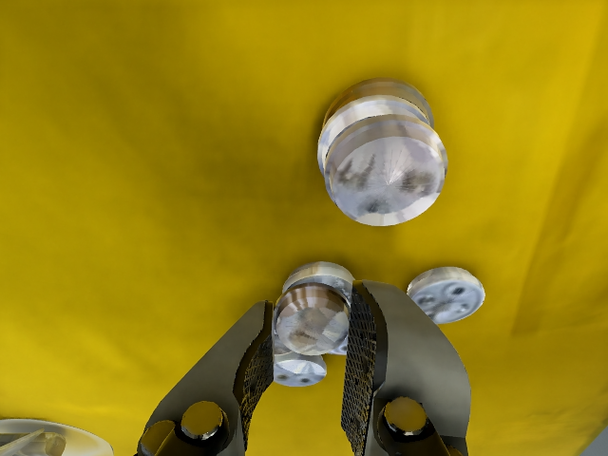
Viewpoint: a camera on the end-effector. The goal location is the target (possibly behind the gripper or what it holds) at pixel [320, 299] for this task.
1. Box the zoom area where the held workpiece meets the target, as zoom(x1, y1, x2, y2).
zoom(210, 200, 390, 380)
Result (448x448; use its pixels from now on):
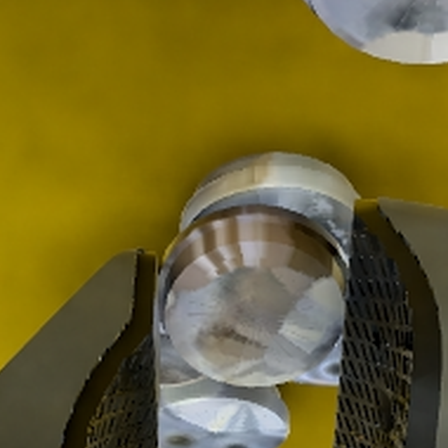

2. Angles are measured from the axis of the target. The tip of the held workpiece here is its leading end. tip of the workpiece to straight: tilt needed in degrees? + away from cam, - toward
-19°

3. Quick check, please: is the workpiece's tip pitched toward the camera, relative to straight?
No

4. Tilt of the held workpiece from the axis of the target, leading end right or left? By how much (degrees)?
Left, 1°

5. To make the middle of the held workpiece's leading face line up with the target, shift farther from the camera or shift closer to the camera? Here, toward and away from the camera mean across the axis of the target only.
Closer

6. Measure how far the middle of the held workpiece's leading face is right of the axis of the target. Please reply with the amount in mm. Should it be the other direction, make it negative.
-3.0
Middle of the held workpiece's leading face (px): [253, 285]
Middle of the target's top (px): [275, 246]
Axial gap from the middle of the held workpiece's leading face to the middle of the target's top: 4.1 mm
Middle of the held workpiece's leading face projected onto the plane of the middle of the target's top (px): [253, 259]
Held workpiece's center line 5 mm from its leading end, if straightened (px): [254, 317]
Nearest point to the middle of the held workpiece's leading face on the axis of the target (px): [276, 271]
